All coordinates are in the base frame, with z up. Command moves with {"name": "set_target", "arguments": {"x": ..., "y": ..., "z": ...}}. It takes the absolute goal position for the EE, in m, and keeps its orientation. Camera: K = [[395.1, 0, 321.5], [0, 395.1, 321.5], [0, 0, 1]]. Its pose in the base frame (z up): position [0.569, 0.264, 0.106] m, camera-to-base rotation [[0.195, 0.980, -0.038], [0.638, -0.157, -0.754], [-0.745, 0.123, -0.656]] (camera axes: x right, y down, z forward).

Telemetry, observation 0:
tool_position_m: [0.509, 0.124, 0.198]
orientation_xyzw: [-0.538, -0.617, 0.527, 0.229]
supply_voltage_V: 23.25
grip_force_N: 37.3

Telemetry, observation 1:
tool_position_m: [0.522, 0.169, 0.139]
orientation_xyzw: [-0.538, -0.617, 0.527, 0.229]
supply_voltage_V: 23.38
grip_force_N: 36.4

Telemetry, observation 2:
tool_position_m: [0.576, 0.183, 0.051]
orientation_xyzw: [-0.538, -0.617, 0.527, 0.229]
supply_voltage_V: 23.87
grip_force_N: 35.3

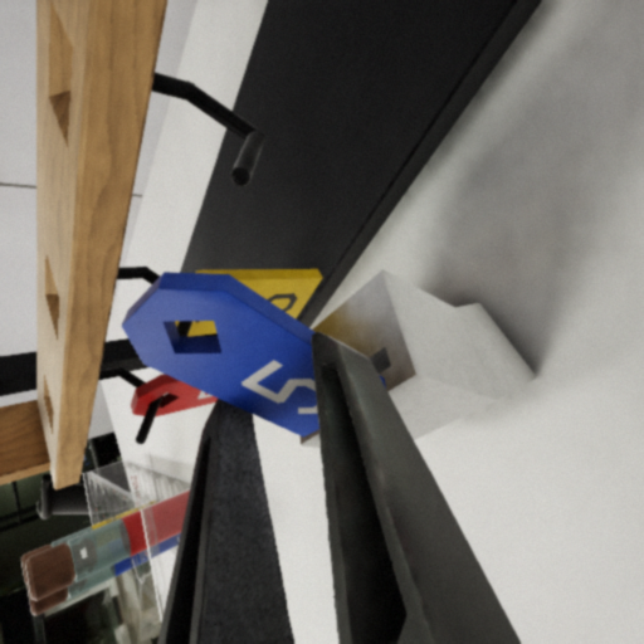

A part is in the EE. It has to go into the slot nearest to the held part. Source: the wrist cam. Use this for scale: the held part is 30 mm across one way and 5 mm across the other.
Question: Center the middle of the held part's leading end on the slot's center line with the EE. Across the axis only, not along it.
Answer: {"name": "set_target", "arguments": {"x": 0.568, "y": 0.179, "z": 0.048}}
